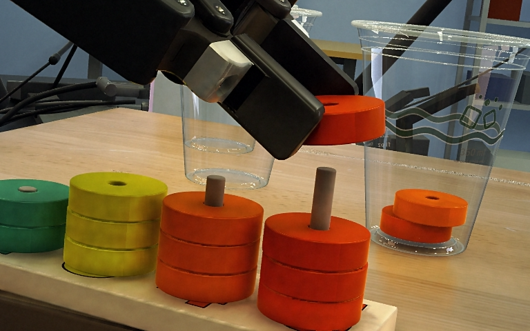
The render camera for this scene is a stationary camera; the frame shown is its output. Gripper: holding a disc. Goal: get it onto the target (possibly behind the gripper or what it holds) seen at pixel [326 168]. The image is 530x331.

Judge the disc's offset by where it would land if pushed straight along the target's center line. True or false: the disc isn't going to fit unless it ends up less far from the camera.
False
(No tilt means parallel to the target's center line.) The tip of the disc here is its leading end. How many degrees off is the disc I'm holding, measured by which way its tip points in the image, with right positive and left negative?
9°
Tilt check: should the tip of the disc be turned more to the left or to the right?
left
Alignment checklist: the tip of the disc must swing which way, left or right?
left
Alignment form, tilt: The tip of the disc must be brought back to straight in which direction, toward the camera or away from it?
The tip must be brought back 2° toward the camera.
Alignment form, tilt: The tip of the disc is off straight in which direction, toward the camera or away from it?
The tip is off straight by 2° away from the camera.
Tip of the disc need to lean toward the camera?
Yes
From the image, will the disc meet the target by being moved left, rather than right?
No
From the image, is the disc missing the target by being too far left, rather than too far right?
Yes
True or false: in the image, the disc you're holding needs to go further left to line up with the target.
False
